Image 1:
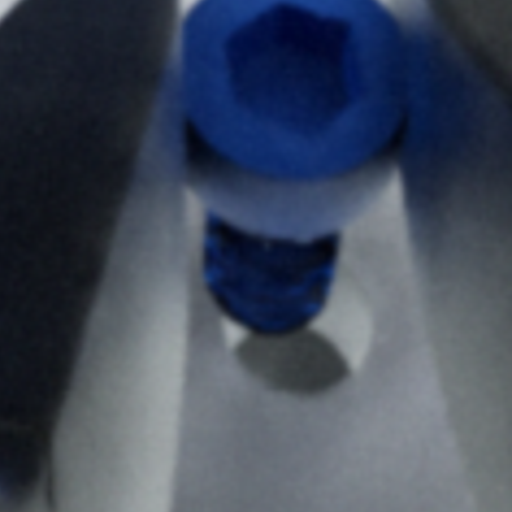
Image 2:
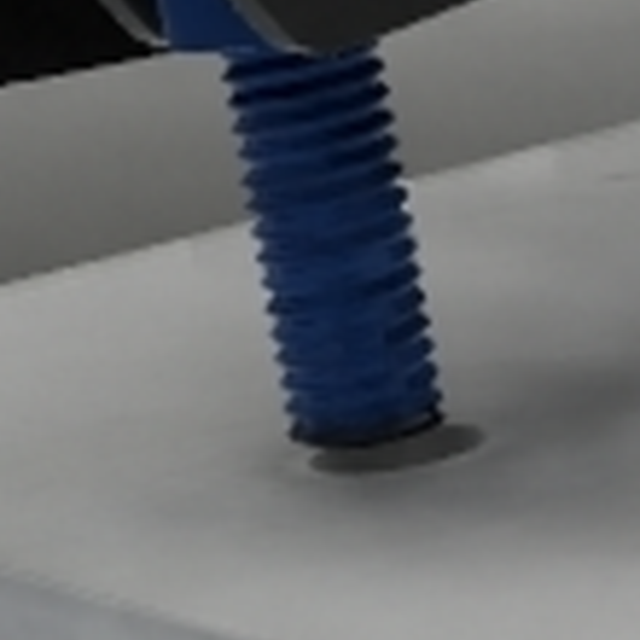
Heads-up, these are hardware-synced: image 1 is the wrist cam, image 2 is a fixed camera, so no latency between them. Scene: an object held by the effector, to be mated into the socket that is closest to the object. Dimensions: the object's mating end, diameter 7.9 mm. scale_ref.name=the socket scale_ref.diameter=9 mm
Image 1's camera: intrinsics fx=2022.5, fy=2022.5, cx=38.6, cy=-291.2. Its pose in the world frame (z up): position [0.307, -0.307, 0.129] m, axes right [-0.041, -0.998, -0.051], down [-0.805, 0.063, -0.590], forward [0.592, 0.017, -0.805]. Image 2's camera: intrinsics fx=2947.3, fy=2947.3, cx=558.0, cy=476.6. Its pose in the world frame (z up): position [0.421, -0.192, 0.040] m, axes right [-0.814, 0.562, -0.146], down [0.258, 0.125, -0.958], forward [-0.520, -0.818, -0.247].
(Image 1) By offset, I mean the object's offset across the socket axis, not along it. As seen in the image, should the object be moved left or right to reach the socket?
Right
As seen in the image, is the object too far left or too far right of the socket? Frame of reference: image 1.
Too far left
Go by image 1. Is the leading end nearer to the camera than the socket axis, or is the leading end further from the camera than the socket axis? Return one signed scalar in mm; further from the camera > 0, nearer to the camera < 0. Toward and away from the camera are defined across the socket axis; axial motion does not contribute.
2.0
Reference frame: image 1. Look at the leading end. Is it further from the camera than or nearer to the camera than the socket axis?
further
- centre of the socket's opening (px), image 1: (298, 319)
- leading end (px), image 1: (268, 272)
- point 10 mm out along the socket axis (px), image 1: (307, 258)
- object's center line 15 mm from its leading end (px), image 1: (280, 171)
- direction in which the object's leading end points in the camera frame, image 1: [0.05, 0.60, 0.80]
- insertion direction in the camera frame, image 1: [0.05, 0.59, 0.81]
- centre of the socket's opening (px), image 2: (397, 447)
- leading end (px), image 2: (368, 430)
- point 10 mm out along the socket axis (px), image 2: (365, 254)
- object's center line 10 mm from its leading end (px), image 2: (333, 233)
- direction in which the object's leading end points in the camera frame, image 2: [0.16, 0.96, 0.25]
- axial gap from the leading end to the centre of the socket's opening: 1.7 mm
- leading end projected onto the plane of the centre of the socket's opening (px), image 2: (374, 463)
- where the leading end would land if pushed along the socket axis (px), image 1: (266, 282)
